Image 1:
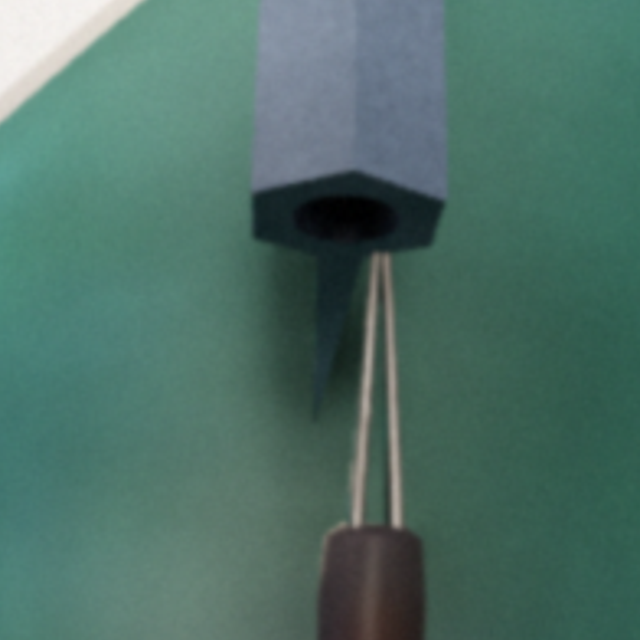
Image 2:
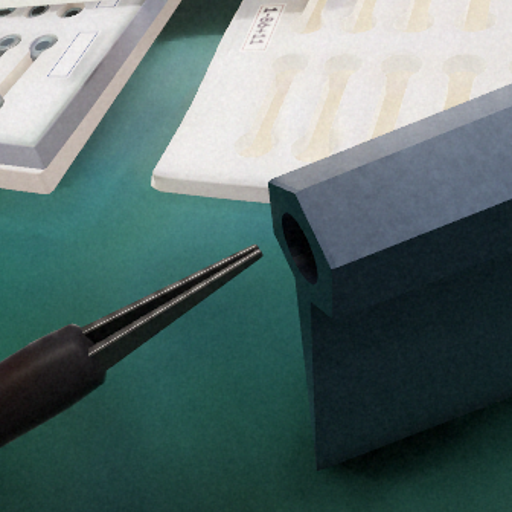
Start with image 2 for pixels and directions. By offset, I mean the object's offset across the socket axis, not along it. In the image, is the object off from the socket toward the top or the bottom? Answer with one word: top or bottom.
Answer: top
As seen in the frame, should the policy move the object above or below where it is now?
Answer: Below
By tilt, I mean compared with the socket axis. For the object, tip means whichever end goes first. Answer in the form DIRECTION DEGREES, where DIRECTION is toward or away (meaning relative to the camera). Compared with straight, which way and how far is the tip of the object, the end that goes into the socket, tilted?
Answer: toward 11
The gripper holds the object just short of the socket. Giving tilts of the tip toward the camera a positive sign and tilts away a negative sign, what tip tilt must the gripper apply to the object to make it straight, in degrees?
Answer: -11°
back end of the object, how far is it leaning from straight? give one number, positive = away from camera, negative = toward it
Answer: +11°
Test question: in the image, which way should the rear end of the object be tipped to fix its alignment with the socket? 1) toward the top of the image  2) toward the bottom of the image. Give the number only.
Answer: 1
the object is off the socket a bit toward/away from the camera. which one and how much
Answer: toward, 6 mm
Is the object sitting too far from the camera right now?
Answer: No
